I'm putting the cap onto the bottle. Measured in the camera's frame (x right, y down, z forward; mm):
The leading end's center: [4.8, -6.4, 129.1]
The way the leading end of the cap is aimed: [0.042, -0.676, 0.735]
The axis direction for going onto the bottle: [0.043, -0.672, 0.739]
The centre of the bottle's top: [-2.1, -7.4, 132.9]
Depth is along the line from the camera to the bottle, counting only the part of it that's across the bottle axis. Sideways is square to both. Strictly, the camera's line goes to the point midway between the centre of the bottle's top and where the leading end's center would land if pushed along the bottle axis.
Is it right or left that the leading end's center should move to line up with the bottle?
Left

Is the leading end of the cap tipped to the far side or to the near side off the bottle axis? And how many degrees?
0.3° to the near side

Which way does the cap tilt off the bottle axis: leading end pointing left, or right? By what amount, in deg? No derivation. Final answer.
0.1° left

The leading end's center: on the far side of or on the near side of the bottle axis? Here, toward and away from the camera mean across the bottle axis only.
Near side
